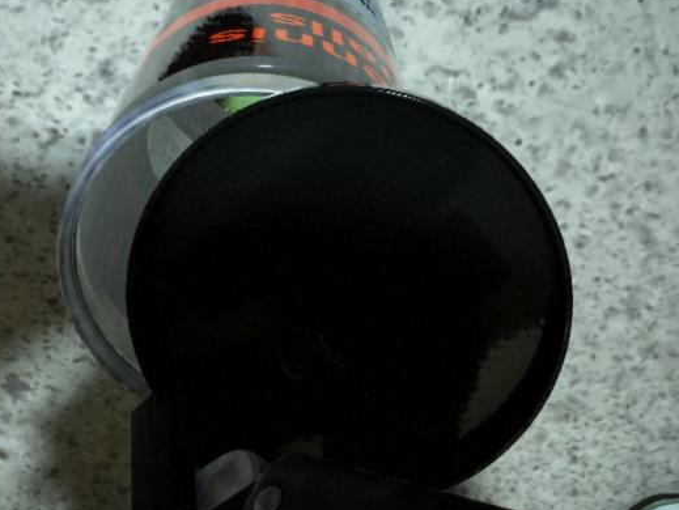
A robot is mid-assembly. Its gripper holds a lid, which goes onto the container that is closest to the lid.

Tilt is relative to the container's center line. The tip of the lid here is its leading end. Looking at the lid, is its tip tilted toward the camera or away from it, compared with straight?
away
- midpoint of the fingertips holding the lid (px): [188, 416]
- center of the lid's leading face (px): [344, 297]
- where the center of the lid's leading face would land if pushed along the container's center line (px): [342, 273]
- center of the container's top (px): [253, 280]
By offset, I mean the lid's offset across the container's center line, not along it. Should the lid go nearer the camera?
No
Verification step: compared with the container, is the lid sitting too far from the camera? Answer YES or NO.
NO
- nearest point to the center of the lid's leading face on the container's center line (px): [251, 304]
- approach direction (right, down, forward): [0.04, -0.50, 0.87]
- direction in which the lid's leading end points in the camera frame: [0.14, -0.29, 0.95]
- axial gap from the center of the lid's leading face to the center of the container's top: 0.009 m
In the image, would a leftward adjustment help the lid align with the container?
Yes
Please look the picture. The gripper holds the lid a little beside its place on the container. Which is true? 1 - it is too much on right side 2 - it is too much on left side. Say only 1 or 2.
1
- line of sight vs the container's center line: 30°
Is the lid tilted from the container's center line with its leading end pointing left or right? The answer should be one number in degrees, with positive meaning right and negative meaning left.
6
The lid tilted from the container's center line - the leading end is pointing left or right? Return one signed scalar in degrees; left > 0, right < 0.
-6
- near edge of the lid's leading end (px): [354, 81]
